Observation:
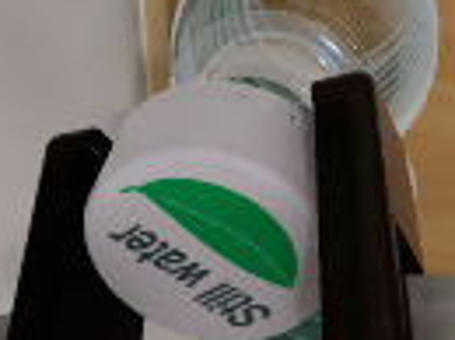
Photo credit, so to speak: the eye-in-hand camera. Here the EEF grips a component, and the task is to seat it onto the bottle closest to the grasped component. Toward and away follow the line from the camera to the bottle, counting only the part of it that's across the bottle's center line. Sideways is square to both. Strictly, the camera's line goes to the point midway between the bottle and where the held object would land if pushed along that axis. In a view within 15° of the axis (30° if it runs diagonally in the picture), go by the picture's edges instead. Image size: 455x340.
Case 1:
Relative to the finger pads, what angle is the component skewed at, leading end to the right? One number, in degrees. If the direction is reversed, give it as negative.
-1

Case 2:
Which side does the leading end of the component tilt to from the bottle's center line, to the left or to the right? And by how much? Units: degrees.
left, 7°

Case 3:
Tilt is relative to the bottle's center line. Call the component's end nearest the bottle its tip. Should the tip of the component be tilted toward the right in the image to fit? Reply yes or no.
yes
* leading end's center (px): (227, 181)

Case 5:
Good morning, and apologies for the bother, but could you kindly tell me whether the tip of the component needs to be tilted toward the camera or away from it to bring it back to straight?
Away

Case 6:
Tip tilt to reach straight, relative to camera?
12° away from the camera.
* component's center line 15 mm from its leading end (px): (204, 255)
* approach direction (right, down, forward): [0.24, -0.32, 0.92]
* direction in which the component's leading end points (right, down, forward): [0.22, -0.54, 0.81]
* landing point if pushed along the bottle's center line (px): (233, 169)
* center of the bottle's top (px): (248, 150)
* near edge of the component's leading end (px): (277, 93)
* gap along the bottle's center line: 4.5 mm
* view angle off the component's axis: 39°

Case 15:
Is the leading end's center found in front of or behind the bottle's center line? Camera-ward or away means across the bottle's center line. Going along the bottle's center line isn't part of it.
behind

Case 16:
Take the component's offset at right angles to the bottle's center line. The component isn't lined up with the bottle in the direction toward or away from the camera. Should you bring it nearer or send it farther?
Nearer
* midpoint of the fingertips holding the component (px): (227, 139)
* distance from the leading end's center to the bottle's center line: 3.9 mm
